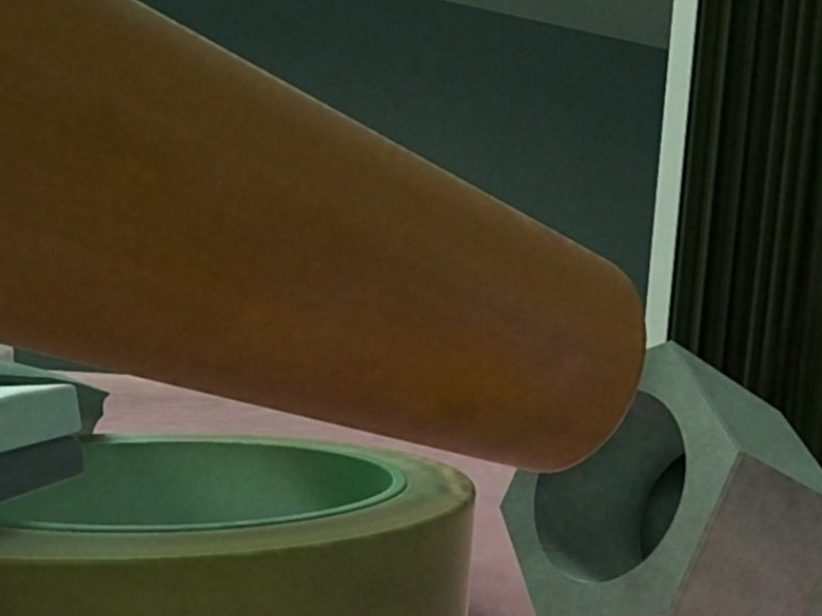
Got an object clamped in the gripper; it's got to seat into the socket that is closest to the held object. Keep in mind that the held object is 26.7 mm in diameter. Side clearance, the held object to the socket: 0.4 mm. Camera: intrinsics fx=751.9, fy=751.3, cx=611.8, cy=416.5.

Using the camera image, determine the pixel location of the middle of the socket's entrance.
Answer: (604, 482)
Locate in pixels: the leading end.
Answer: (569, 366)
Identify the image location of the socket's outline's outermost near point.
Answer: (673, 519)
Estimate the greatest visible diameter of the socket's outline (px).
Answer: 200 px
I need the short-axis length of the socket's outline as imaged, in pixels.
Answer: 143 px
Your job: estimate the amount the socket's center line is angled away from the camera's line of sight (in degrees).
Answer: 45 deg
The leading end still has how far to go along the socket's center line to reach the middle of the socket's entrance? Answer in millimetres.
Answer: 16.0 mm
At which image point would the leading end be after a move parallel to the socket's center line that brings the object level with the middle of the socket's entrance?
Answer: (649, 409)
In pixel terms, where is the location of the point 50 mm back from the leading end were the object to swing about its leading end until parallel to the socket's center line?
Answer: (112, 123)
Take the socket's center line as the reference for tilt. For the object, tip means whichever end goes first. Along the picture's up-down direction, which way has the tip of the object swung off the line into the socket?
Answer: Upward
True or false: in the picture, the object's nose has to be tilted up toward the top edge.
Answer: False
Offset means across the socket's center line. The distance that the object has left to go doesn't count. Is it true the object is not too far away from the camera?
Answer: Yes
